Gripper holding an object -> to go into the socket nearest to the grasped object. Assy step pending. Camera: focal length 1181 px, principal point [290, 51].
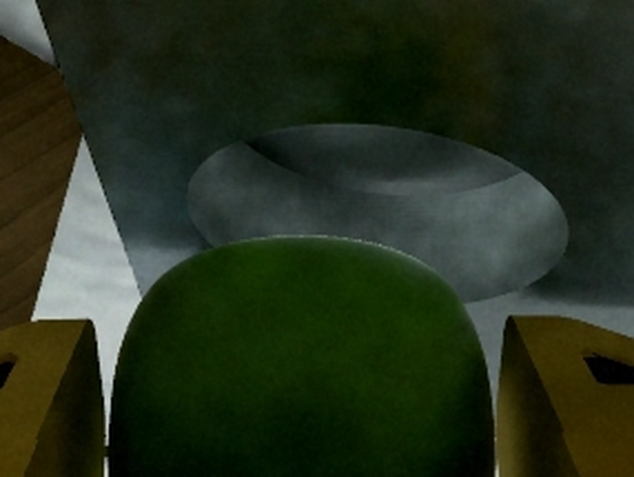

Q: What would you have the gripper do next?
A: Tilt the object's back end 8 deg left, pivoting on its leading end. Move the object 5 mm right. Then slide it straight in.

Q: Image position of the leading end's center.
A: [300, 299]

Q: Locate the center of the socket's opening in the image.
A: [373, 226]

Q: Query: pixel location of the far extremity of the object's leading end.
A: [296, 358]

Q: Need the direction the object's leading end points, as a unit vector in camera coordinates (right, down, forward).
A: [0.00, -0.81, 0.58]

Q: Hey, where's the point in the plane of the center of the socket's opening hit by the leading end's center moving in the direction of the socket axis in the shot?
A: [311, 222]
